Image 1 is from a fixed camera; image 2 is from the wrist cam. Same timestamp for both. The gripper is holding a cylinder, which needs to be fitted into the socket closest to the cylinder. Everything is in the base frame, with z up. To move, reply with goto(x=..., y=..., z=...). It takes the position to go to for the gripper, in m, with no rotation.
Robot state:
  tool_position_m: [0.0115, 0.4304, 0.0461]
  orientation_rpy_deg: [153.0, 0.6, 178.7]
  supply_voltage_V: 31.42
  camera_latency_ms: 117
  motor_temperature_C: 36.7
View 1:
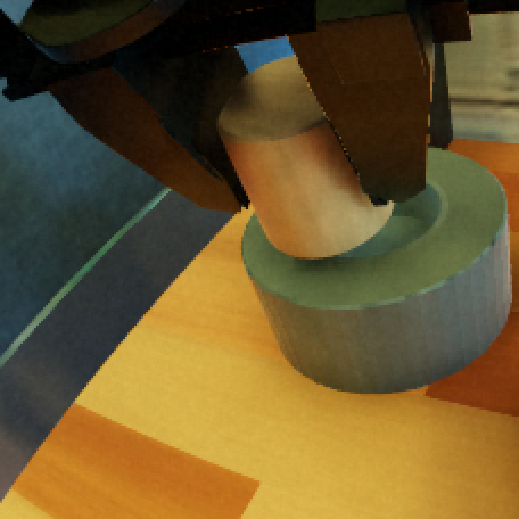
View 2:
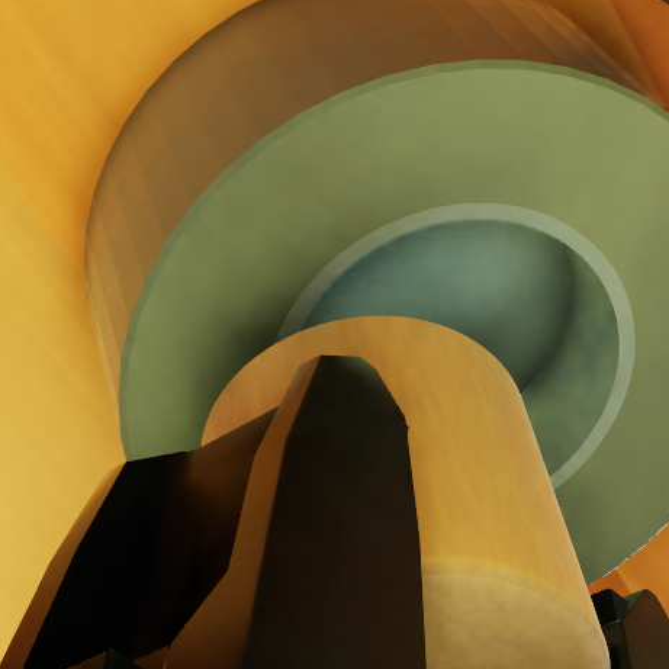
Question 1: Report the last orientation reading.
[153.0, 0.6, 178.7]

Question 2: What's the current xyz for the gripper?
[0.0115, 0.4304, 0.0461]

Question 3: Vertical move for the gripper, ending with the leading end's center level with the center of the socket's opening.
goto(x=0.0115, y=0.4304, z=0.0386)
